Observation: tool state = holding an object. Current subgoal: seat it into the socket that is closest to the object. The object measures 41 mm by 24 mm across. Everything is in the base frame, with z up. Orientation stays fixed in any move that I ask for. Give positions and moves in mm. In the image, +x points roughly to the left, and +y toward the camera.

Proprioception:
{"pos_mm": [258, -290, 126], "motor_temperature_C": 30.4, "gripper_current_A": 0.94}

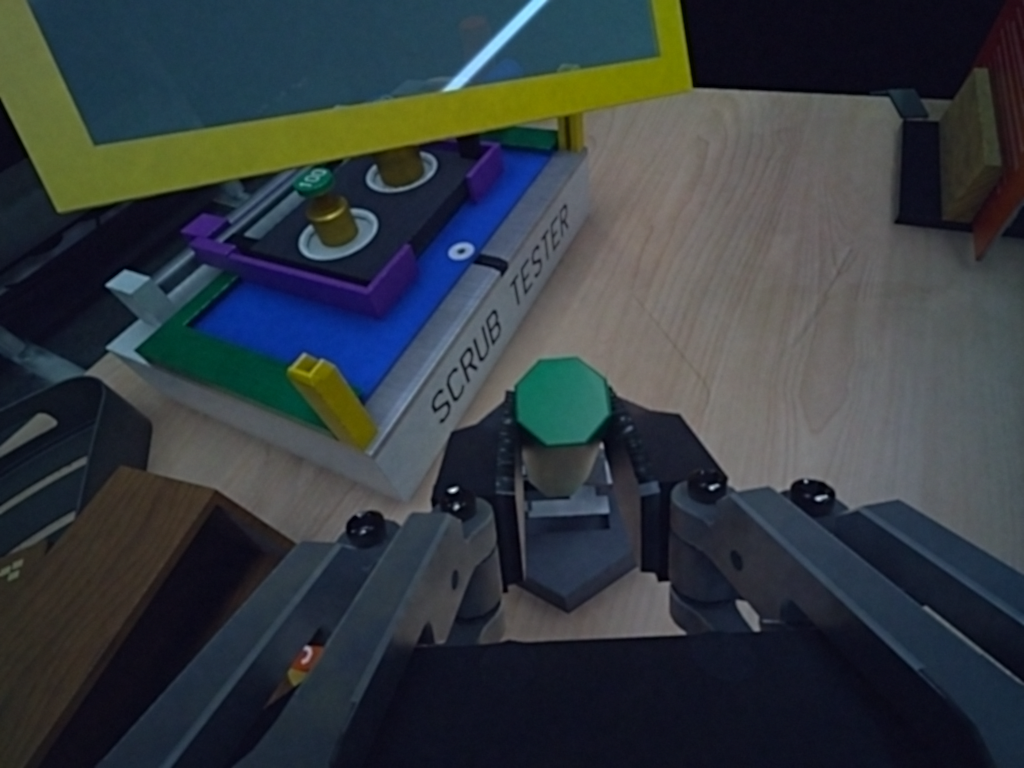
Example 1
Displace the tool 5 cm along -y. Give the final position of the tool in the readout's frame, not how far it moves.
[258, -340, 126]

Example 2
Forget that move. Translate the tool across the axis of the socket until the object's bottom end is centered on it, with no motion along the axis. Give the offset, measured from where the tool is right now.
[1, 0, 0]
